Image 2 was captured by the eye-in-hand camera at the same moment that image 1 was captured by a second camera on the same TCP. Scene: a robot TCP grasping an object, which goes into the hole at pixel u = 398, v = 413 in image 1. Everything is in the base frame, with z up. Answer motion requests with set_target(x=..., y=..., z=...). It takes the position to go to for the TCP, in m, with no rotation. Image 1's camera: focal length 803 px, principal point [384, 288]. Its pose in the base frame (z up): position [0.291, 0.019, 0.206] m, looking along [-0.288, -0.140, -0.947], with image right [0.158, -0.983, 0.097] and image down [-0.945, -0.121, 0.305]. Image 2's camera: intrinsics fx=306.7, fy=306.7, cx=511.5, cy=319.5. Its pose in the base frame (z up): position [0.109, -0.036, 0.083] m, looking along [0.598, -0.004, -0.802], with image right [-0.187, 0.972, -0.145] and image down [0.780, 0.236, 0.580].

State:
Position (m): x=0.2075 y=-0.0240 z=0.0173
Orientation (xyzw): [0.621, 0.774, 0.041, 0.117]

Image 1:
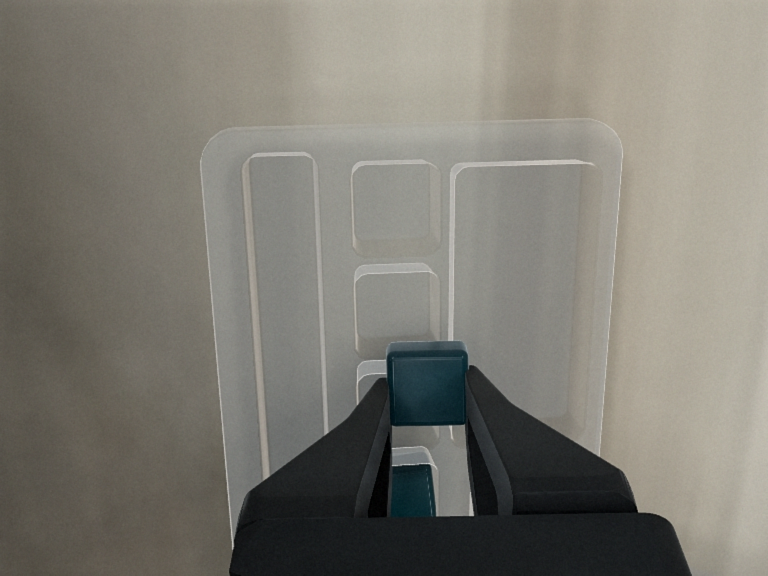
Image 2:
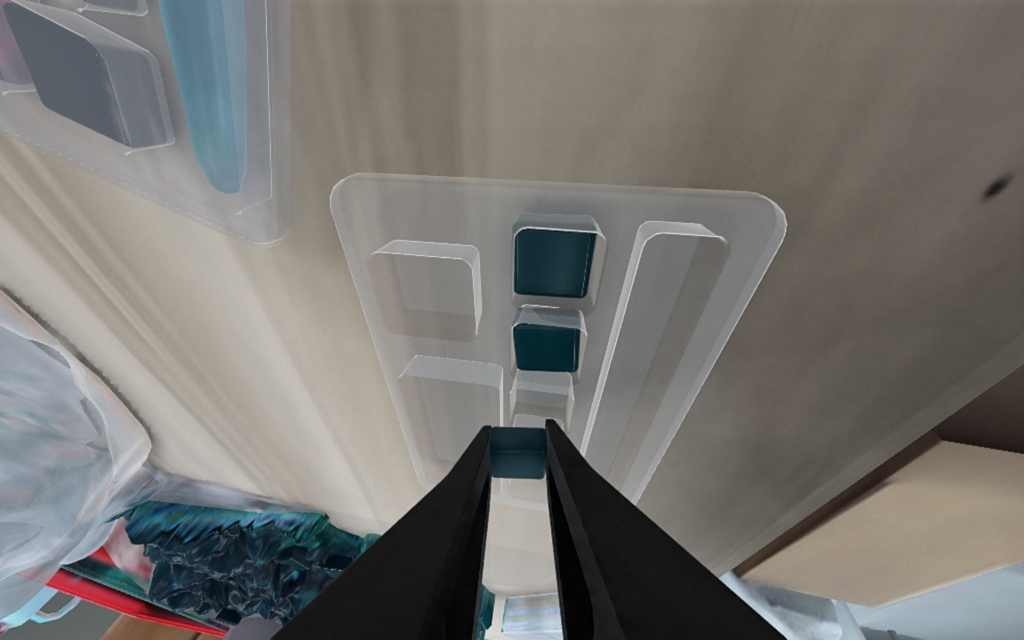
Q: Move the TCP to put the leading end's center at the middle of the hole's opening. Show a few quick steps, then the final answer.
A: Now at x=0.2075 y=-0.0240 z=0.0173
Move by x=-0.0132 y=0.0048 z=-0.0037
x: 0.2075 - 0.0132 = 0.1943
y: -0.0240 + 0.0048 = -0.0192
z: 0.0173 - 0.0037 = 0.0136
Answer: set_target(x=0.1943, y=-0.0192, z=0.0136)

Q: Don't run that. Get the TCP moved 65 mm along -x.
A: set_target(x=0.1425, y=-0.0240, z=0.0173)
